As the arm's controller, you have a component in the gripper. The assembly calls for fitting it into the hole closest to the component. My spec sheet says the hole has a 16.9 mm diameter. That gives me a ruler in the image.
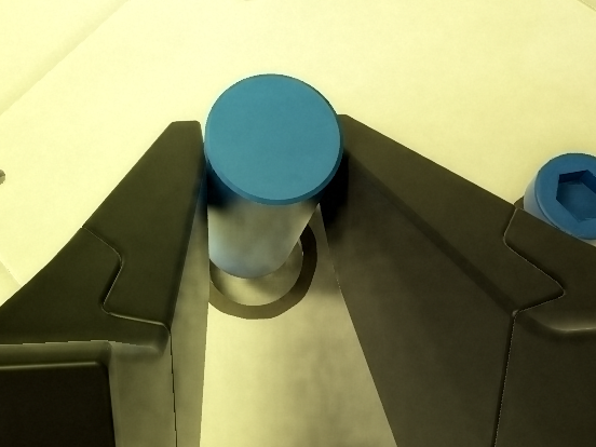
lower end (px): (247, 231)
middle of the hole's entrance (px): (252, 254)
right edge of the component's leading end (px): (294, 230)
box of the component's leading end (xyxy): [200, 185, 294, 279]
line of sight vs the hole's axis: 13°
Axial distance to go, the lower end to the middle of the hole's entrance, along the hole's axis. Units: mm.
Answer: Can't tell exactly from nearly end-on: probably 0 to 5 mm. A look from the side would settle it.
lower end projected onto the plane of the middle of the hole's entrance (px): (248, 235)
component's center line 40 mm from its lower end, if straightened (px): (221, 153)
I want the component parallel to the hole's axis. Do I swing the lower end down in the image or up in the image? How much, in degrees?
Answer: down, 1°
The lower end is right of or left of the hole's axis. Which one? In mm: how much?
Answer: left, 0.5 mm
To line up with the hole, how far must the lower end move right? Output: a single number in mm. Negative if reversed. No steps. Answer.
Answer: 0.5
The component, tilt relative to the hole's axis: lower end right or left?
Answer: left
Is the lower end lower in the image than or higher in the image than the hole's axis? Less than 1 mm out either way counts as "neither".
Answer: higher
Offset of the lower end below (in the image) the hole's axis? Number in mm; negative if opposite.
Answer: -3.2
